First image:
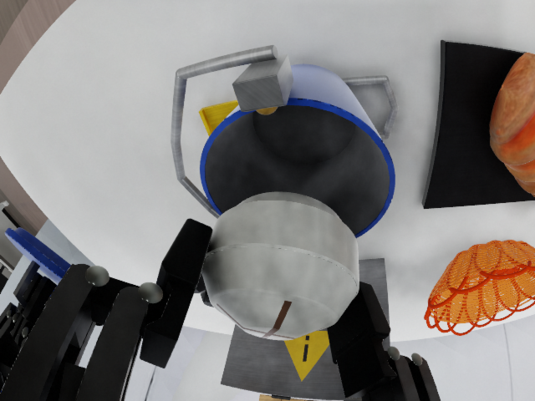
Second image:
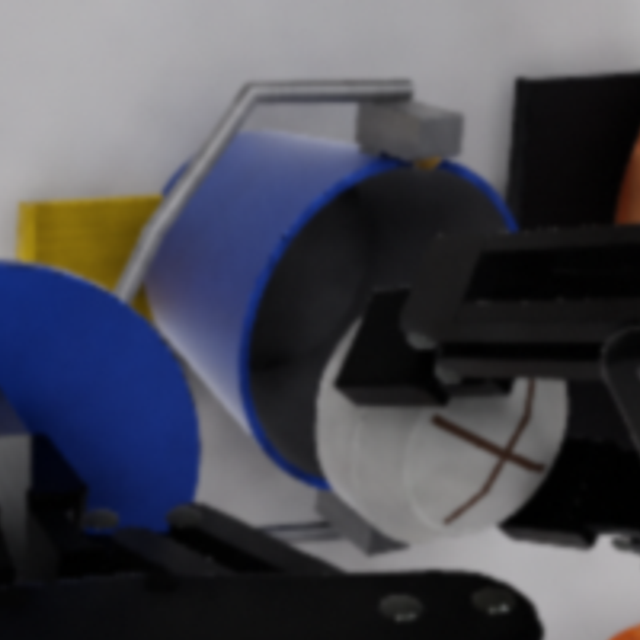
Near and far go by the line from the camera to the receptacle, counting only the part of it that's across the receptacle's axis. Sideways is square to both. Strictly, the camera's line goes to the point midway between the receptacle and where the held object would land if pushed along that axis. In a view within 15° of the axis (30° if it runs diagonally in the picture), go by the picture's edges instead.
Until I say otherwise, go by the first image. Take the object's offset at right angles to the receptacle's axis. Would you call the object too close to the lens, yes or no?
No
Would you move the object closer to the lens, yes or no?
Yes
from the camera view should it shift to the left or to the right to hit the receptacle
to the right
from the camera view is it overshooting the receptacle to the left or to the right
to the left
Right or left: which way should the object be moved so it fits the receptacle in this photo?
right
